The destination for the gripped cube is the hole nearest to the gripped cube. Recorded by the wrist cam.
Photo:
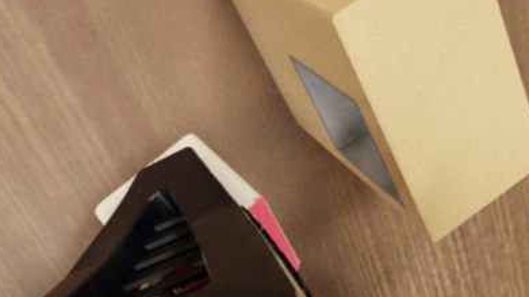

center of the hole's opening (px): [345, 128]
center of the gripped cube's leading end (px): [247, 197]
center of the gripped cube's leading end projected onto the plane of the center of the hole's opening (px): [345, 129]

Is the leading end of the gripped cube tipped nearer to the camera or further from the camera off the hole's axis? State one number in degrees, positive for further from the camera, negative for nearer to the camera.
4.9

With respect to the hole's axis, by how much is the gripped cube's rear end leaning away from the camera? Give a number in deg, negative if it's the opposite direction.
-4.9

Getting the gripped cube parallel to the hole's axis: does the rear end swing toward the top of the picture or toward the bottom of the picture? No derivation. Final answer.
up

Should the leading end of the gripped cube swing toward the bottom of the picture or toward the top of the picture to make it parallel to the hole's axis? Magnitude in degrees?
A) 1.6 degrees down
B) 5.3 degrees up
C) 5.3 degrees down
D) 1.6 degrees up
C

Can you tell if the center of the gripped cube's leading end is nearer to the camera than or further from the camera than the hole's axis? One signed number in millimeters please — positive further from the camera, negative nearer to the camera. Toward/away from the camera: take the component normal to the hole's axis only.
-0.1

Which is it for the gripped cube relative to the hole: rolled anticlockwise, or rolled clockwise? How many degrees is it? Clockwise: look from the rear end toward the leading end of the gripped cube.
clockwise, 12.4 degrees
